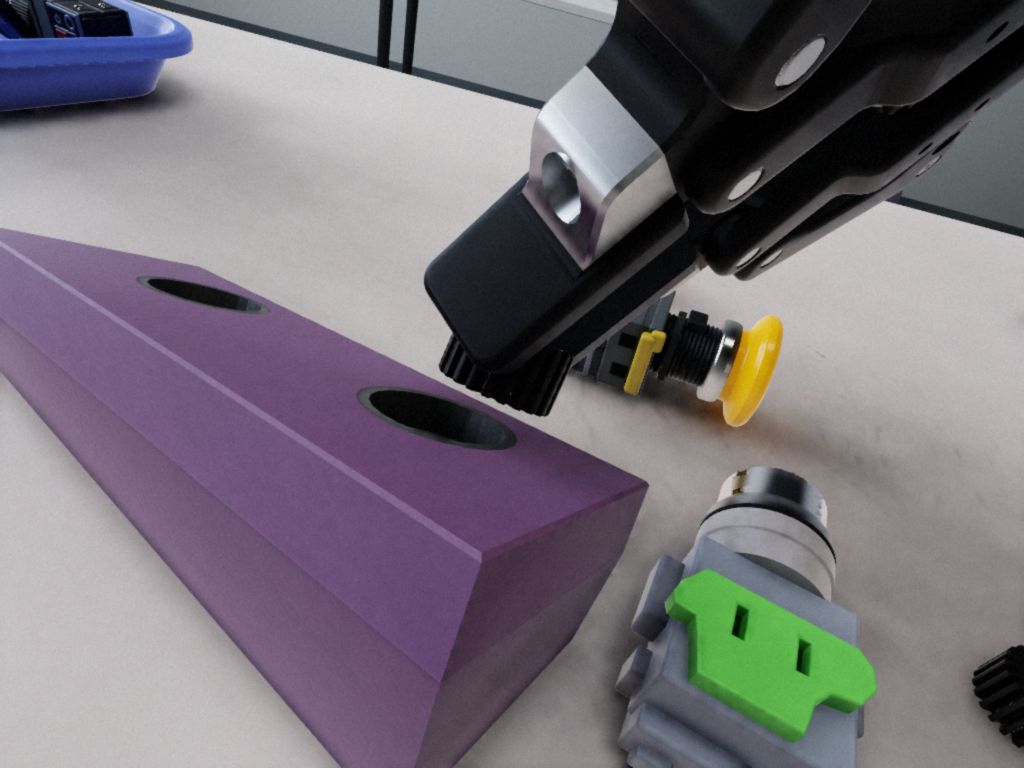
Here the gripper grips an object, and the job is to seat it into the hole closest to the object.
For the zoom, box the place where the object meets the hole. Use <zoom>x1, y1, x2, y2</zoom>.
<zoom>260, 230, 670, 640</zoom>
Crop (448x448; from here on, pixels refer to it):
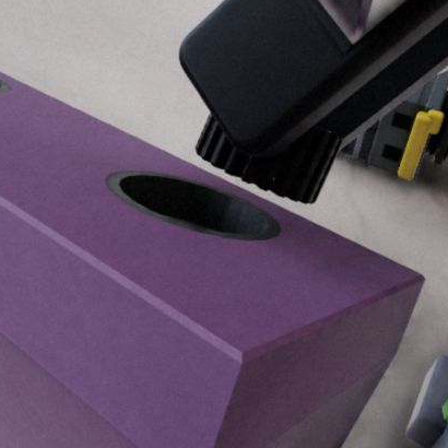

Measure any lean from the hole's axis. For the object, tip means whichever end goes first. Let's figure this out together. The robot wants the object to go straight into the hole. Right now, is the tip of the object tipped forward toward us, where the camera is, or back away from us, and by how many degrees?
Forward toward us, 4 degrees.

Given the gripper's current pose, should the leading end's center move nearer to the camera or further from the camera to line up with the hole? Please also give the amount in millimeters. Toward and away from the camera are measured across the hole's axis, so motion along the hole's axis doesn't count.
3.0 mm nearer

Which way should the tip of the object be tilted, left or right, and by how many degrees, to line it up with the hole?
Right, 6 degrees

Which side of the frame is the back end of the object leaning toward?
Right
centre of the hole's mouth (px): (195, 202)
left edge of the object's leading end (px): (193, 150)
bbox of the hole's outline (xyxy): [119, 175, 268, 234]
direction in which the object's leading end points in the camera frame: [-0.40, 0.91, 0.10]
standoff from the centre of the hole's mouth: 6.4 mm
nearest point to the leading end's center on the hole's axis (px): (207, 165)
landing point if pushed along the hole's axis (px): (243, 212)
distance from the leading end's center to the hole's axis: 8.5 mm
